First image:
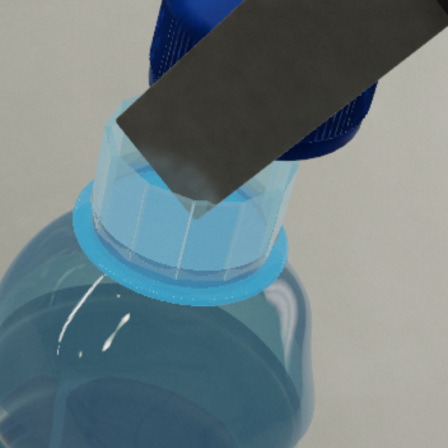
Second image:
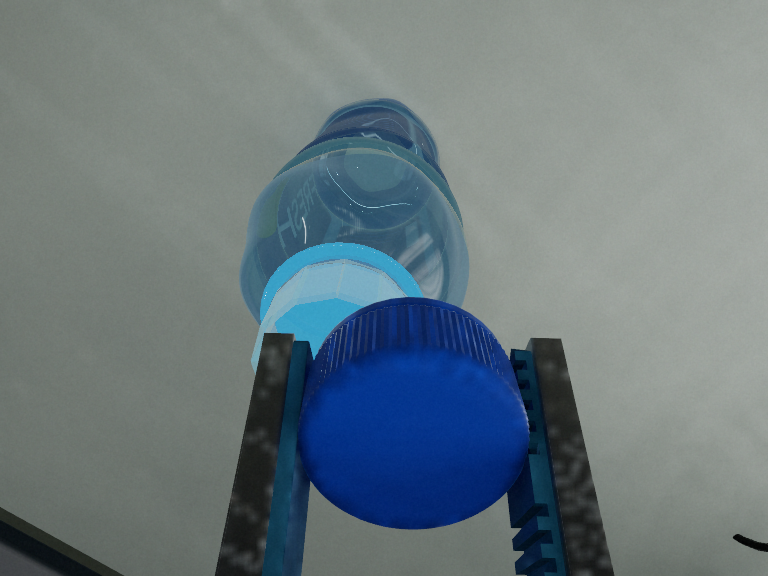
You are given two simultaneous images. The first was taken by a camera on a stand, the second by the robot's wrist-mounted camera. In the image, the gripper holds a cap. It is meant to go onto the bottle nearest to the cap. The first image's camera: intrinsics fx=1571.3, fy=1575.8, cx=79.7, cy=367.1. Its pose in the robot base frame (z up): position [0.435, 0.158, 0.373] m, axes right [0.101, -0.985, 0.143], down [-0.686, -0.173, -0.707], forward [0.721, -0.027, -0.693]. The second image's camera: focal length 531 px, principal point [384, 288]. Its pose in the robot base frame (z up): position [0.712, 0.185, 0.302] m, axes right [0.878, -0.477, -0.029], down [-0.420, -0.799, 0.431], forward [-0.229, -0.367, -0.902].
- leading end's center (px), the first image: [254, 96]
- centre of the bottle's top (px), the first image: [202, 145]
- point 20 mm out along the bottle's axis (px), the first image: [225, 51]
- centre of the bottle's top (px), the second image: [334, 367]
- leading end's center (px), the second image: [410, 382]
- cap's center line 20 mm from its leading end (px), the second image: [412, 450]
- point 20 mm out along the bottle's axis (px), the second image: [322, 430]
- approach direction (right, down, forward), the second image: [0.03, -0.43, 0.90]
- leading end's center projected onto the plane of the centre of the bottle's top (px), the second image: [409, 373]
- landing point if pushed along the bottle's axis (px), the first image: [250, 110]
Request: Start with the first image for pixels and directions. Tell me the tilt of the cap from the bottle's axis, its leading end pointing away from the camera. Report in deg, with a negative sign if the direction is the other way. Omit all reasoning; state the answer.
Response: -0.5
